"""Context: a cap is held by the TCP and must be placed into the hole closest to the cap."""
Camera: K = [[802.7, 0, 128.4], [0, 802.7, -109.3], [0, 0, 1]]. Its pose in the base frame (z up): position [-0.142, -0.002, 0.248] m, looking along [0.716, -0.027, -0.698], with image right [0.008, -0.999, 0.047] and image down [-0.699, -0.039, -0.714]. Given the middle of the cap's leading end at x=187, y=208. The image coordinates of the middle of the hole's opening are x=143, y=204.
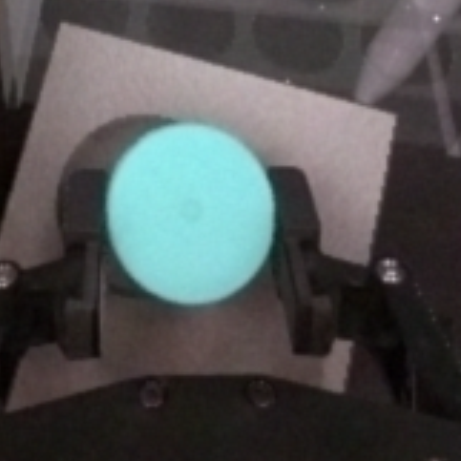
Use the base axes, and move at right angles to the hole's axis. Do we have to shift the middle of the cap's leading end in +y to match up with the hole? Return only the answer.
Yes
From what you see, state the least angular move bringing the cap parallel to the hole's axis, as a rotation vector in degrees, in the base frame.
[1, -7, 1]
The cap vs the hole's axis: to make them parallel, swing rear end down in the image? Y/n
Yes
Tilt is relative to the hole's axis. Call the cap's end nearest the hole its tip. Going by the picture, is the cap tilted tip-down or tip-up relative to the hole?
tip-down
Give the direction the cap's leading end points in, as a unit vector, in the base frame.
[0.44, -0.05, -0.90]
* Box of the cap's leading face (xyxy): [105, 124, 268, 298]
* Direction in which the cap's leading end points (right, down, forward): [0.01, 0.33, 0.94]
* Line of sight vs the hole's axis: 9 degrees
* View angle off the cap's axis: 4 degrees
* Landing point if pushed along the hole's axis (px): x=182, y=199
